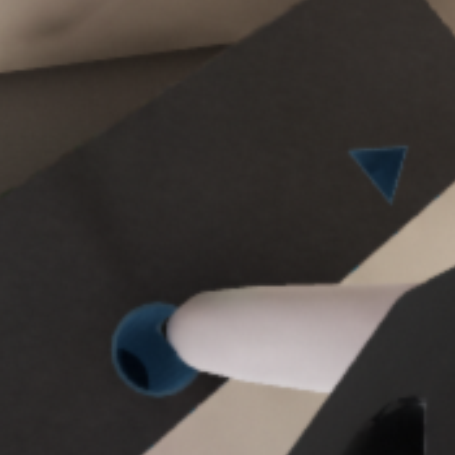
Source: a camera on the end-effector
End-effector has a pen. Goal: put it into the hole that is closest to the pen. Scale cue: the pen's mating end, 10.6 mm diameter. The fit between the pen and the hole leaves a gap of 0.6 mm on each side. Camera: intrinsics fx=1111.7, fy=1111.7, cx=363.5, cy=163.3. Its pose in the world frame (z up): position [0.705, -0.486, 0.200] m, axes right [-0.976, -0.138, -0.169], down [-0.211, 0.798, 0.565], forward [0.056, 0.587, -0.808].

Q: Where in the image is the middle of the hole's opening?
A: (158, 348)

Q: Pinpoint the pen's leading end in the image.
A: (160, 327)

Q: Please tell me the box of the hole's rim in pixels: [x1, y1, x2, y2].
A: [115, 306, 200, 392]

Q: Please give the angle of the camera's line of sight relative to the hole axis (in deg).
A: 19 degrees

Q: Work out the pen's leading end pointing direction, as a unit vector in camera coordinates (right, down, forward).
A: [-0.52, 0.10, 0.85]

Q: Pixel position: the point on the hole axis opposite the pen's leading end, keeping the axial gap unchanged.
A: (162, 346)

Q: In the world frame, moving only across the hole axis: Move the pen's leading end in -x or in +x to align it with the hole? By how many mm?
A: -x, 1.0 mm

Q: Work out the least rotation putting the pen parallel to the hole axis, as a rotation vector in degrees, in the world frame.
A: [10, 1, 11]

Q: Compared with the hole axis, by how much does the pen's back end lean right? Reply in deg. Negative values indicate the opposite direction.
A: +7

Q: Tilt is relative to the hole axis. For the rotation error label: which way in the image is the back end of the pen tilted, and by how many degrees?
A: Right, 7°

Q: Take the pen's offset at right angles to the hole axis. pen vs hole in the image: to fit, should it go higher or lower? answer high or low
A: low

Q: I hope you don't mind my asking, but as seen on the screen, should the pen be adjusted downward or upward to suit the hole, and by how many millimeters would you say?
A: Downward, 2.5 mm

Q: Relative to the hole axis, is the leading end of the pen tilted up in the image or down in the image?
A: Up

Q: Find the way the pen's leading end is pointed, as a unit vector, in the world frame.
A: [0.53, 0.65, -0.54]

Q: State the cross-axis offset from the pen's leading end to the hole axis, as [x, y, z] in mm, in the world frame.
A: [-1.0, 1.4, 1.9]
